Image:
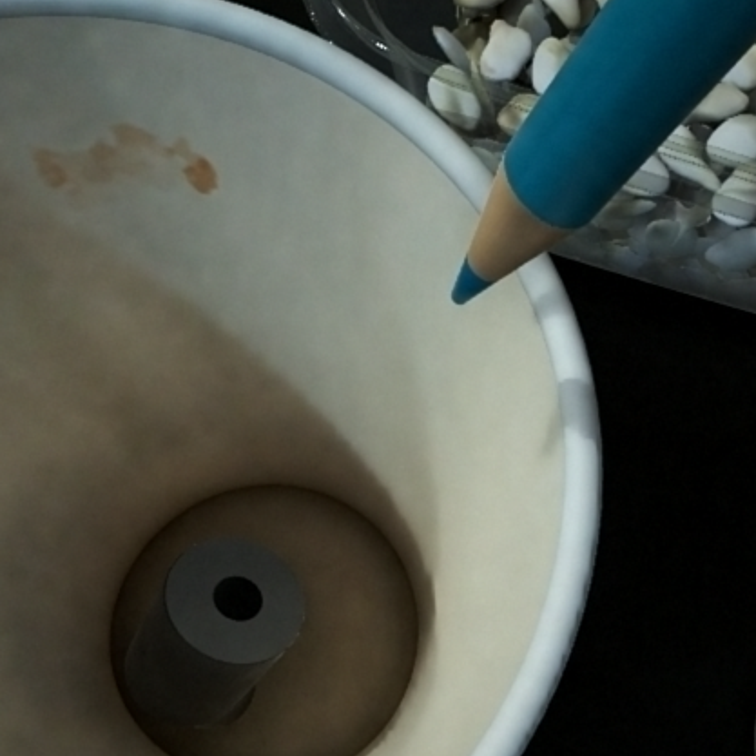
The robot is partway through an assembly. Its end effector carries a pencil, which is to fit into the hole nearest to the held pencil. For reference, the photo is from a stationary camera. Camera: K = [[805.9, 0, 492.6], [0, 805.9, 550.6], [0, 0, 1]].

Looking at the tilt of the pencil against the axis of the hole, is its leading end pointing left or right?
right
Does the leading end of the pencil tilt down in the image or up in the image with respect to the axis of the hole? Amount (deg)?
up, 13°
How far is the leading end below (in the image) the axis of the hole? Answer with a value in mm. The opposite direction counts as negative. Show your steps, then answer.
Leading end at [456, 299], hole at [238, 598]
Gap along the axis ≈ 74.7 mm
Pushed straight in, it lands at [207, 647]
Its miss has a component of 54.9 px down in the image
Scale that way ≈ 6.13 px/mm
Offset = 54.9 / 6.13 = 9.0 mm
So: 9.0
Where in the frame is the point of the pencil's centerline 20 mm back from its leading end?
[604, 115]
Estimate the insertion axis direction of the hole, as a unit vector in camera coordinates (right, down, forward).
[-0.52, 0.45, 0.73]
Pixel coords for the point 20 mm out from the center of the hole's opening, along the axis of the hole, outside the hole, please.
[281, 537]
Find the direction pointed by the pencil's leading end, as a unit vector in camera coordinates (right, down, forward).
[-0.46, 0.26, 0.85]
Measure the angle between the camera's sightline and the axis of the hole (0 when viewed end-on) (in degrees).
29°
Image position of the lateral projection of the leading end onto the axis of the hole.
[490, 242]
